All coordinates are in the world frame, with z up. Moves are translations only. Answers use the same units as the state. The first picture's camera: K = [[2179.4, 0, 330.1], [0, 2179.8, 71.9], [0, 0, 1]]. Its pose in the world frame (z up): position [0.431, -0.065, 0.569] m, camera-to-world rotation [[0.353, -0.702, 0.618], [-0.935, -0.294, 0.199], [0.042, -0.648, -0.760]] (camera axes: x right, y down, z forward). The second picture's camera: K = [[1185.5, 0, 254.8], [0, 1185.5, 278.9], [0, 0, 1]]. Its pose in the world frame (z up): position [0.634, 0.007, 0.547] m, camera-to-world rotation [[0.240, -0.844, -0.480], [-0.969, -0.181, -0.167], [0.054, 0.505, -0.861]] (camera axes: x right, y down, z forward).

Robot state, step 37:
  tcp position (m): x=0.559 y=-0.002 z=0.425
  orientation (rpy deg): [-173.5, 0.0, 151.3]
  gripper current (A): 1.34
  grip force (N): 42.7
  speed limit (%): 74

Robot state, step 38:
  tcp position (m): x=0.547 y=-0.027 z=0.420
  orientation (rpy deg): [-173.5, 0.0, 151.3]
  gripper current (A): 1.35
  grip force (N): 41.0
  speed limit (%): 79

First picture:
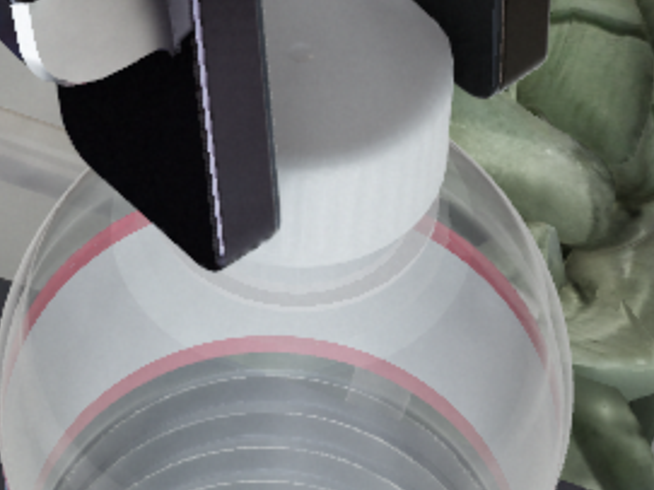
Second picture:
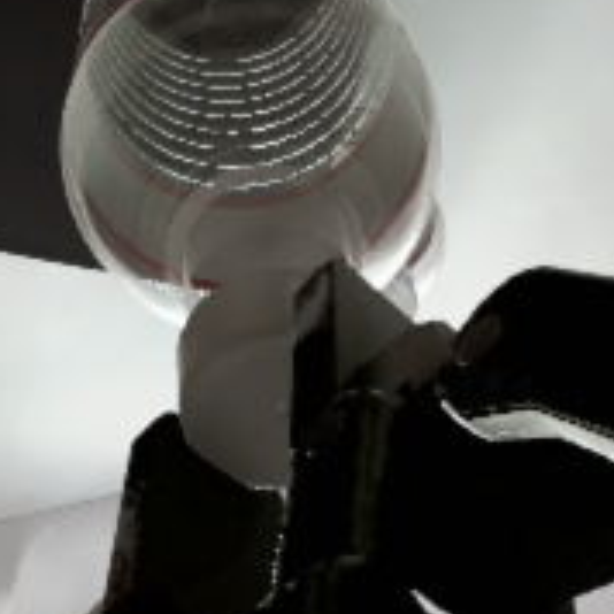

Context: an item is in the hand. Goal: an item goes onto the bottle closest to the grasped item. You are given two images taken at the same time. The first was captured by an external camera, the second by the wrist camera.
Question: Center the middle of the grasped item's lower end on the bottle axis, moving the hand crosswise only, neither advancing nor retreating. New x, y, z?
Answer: x=0.554 y=-0.025 z=0.420

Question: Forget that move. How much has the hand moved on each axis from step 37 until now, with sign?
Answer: x=-0.012 y=-0.025 z=-0.005

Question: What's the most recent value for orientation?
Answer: [-173.5, 0.0, 151.3]
